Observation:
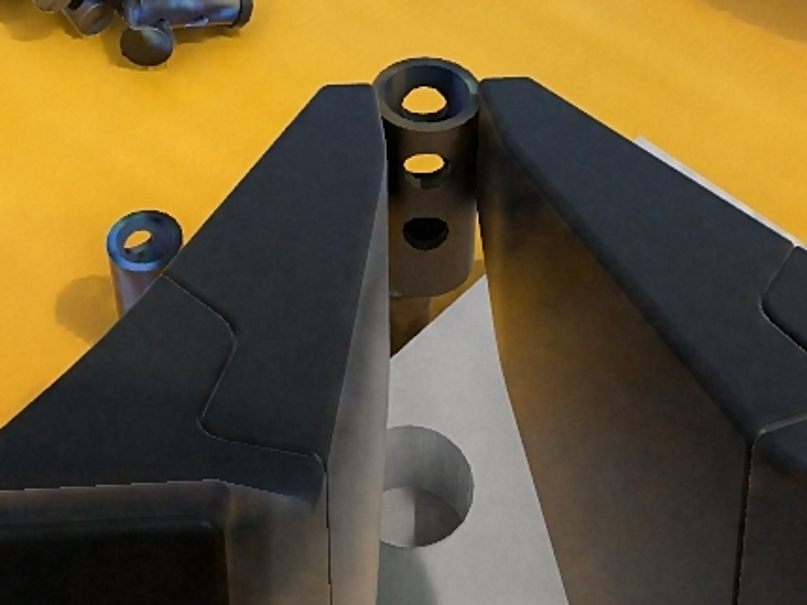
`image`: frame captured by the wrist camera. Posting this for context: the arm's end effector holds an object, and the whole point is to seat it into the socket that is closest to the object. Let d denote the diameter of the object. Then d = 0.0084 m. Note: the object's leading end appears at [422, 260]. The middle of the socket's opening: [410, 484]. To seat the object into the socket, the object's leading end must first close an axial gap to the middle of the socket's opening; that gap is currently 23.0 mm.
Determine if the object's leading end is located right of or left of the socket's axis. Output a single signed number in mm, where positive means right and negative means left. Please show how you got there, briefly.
Lower end at [422, 260], socket at [410, 484]
Gap along the axis ≈ 23.0 mm
Pushed straight in, it lands at [418, 415]
Its miss has a component of 6.5 px right
Scale that way ≈ 11.08 px/mm
Offset = 6.5 / 11.08 = 0.6 mm
So: 0.6
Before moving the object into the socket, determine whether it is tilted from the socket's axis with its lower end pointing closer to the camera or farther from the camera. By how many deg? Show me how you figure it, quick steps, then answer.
Lower end at [422, 260]
10 mm back along its center line: [424, 171]
If it were straight, that would be at [424, 180]
The difference has a component of 9.6 px farther from the camera
At about 9.99 px/mm, that's 9.6 / 9.99 = 1.0 mm
Its top leans asin(1.0 / 10) = 6° that way, so its lower end points closer to the camera
So: 6° closer
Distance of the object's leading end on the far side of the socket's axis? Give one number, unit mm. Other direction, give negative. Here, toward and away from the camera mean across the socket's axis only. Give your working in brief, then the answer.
Lower end at [422, 260], socket at [410, 484]
Gap along the axis ≈ 23.0 mm
Pushed straight in, it lands at [418, 415]
Its miss has a component of 68.7 px farther from the camera
Scale that way ≈ 10.32 px/mm
Offset = 68.7 / 10.32 = 6.7 mm
So: 6.7
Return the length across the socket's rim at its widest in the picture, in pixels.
128
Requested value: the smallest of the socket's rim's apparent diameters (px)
121
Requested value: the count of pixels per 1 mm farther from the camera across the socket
10.8
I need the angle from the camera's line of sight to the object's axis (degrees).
43
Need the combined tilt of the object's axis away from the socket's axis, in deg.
6
